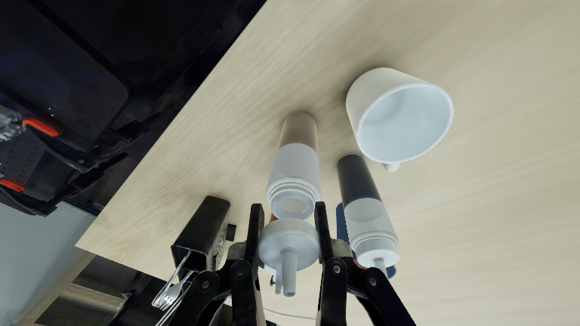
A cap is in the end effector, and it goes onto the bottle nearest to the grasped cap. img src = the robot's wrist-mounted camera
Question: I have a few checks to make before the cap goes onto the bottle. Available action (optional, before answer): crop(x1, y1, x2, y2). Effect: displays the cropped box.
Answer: crop(180, 136, 370, 326)
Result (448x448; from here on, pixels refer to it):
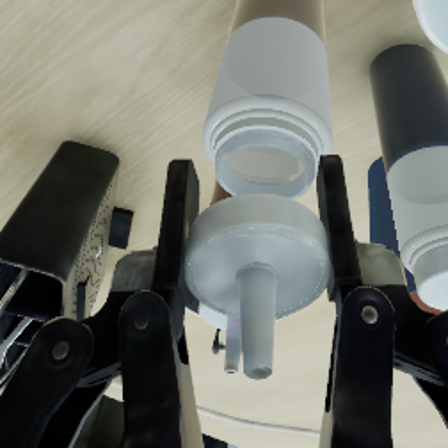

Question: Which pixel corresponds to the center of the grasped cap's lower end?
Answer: (257, 243)

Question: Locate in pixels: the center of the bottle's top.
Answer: (263, 176)

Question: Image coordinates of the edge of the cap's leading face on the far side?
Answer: (254, 287)

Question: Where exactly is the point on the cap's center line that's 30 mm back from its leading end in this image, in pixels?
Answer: (258, 355)

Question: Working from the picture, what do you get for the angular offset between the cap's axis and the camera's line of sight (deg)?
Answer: 51°

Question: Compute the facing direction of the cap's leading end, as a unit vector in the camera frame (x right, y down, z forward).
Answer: [-0.01, -0.47, 0.88]

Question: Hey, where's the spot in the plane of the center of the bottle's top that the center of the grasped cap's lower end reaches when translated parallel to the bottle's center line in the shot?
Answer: (264, 168)

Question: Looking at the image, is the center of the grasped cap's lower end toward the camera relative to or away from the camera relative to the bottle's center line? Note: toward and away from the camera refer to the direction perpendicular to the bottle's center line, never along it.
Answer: toward

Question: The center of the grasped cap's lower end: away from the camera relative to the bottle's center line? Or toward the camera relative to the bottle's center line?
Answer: toward

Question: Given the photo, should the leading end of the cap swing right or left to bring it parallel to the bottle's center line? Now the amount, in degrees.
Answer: right, 5°

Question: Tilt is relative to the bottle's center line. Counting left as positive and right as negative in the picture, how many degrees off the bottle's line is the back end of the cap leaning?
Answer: -5°

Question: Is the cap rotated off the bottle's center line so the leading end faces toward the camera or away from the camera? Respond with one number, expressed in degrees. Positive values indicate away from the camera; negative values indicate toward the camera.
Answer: +10
